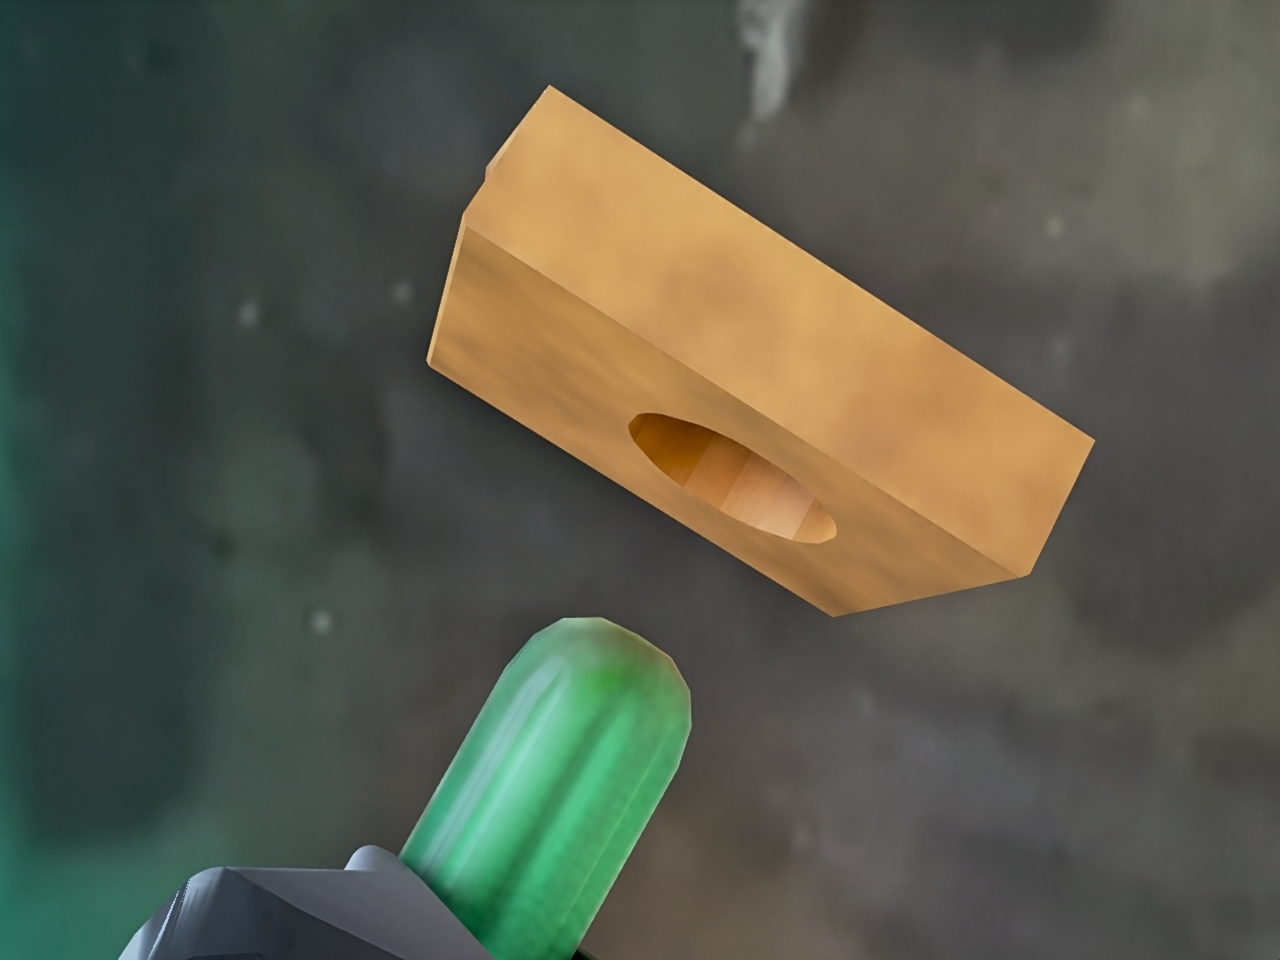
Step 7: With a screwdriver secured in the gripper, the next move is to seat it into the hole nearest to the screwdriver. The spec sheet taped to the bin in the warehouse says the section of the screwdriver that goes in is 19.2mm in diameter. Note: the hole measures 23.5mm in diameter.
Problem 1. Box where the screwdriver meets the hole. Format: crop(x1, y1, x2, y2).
crop(340, 270, 1030, 960)
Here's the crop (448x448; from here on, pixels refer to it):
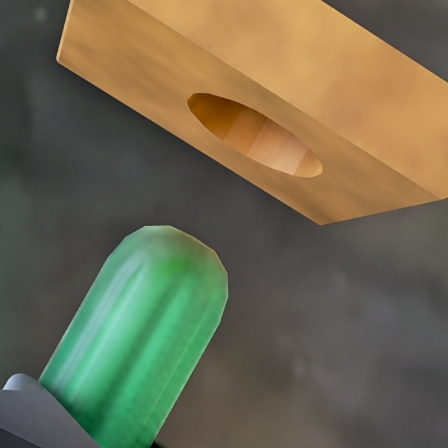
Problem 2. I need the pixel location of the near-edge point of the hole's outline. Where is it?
(265,115)
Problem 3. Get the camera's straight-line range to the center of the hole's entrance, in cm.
13.9 cm
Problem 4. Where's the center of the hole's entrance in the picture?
(253,136)
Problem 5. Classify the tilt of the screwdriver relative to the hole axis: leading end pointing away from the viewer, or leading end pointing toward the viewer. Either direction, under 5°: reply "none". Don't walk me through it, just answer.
Toward
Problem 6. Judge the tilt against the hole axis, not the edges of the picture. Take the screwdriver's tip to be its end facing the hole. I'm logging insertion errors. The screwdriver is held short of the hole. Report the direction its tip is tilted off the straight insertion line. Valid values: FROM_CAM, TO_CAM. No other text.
TO_CAM
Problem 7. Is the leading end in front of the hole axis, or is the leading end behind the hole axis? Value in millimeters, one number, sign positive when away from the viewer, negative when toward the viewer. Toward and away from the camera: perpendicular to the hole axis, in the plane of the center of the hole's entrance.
0
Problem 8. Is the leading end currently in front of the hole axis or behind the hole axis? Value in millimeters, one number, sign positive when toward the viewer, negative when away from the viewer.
0
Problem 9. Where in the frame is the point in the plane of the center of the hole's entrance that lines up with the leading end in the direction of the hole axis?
(251,135)
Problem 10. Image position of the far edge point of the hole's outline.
(243,154)
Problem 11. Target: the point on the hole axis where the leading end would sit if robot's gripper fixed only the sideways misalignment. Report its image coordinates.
(195,238)
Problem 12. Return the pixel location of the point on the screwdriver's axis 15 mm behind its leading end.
(144,323)
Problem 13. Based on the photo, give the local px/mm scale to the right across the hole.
6.4
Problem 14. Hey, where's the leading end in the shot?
(193,236)
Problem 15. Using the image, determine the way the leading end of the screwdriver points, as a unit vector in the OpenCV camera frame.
[0.49, -0.87, 0.04]
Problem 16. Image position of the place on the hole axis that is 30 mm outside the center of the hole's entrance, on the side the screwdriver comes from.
(157,305)
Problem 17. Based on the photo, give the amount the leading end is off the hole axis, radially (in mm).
0
